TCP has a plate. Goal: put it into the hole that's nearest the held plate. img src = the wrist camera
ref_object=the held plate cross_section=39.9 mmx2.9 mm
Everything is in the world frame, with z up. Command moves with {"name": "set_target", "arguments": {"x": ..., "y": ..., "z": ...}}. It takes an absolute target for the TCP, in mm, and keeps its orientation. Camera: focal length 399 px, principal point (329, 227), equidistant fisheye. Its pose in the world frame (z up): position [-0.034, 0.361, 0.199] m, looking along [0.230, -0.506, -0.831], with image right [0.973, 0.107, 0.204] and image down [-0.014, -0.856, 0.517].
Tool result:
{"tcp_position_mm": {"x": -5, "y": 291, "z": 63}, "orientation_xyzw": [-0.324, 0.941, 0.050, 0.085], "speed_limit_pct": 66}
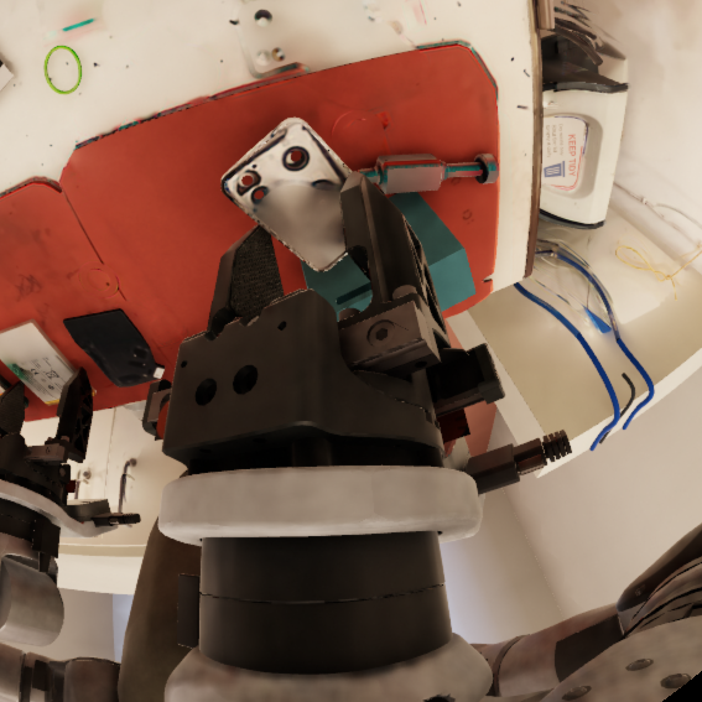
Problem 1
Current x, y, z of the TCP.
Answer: {"x": -5, "y": 291, "z": 63}
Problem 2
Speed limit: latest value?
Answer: 66%
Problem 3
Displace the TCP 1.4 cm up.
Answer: {"name": "set_target", "arguments": {"x": -5, "y": 291, "z": 77}}
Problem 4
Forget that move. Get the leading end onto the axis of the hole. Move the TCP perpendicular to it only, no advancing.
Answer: {"name": "set_target", "arguments": {"x": -5, "y": 291, "z": 63}}
